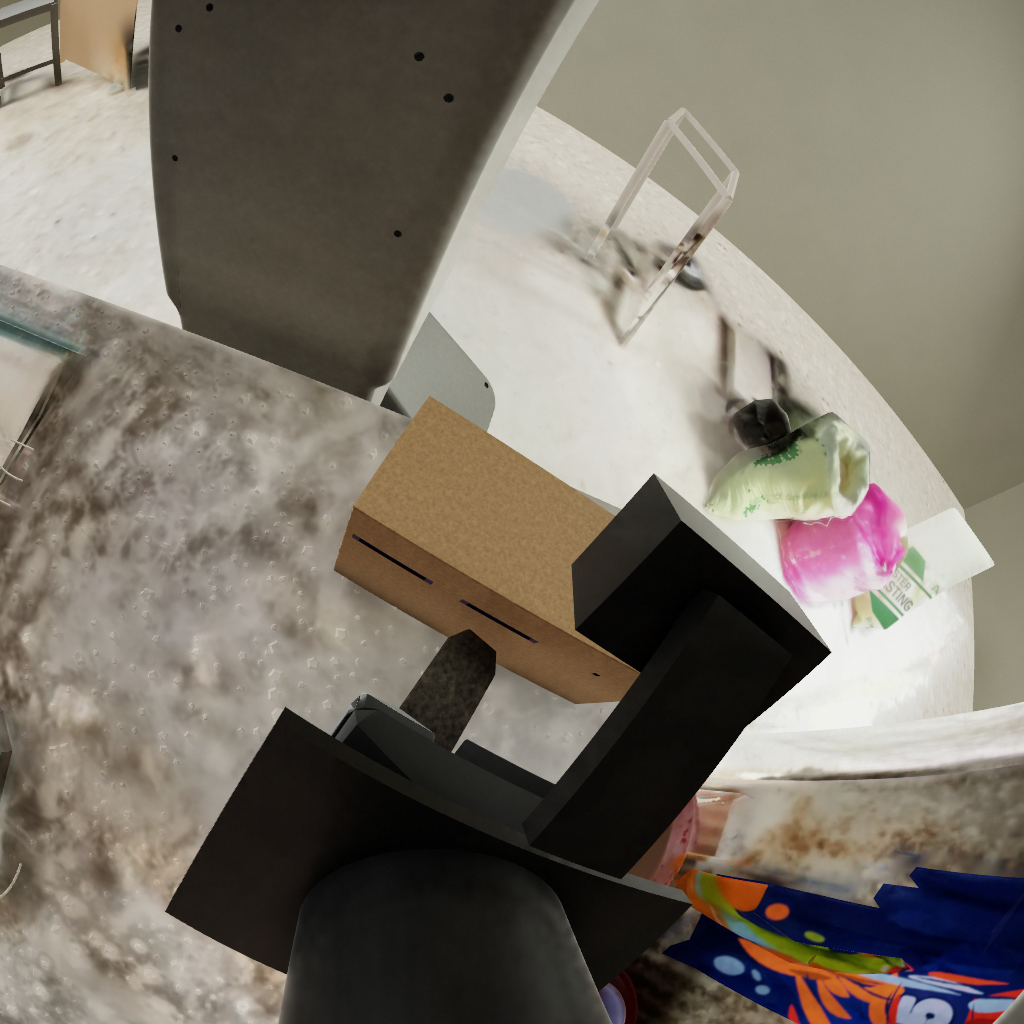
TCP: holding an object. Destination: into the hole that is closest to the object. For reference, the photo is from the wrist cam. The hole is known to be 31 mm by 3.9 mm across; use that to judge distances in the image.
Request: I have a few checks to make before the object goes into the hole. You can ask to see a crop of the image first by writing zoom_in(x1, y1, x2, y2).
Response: zoom_in(410, 540, 610, 740)
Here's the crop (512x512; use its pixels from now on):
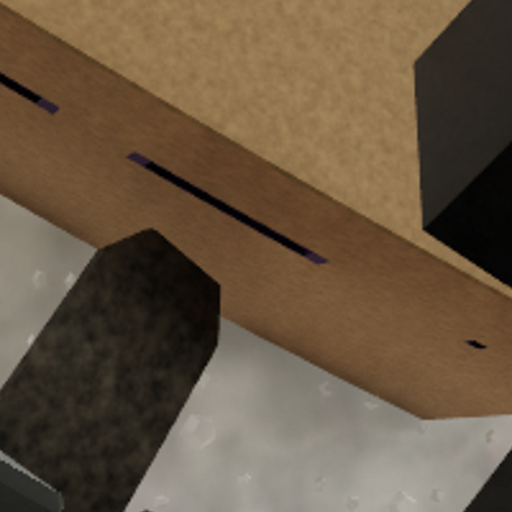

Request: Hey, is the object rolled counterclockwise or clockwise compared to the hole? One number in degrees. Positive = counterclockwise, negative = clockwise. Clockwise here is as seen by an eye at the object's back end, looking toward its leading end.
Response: -19.0

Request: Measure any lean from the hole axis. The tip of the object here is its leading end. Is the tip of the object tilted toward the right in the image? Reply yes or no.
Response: yes

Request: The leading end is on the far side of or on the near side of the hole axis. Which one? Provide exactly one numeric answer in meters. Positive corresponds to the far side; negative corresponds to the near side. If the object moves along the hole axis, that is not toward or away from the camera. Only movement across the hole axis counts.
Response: -0.0005
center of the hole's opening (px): (229, 210)
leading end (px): (185, 257)
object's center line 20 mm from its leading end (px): (119, 362)
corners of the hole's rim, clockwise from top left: (143, 166), (151, 161), (313, 253), (303, 256)
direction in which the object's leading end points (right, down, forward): [0.48, -0.73, 0.48]

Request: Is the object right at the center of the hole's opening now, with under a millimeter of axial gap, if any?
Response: no
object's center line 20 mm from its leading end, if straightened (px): (132, 369)
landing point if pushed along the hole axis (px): (211, 201)
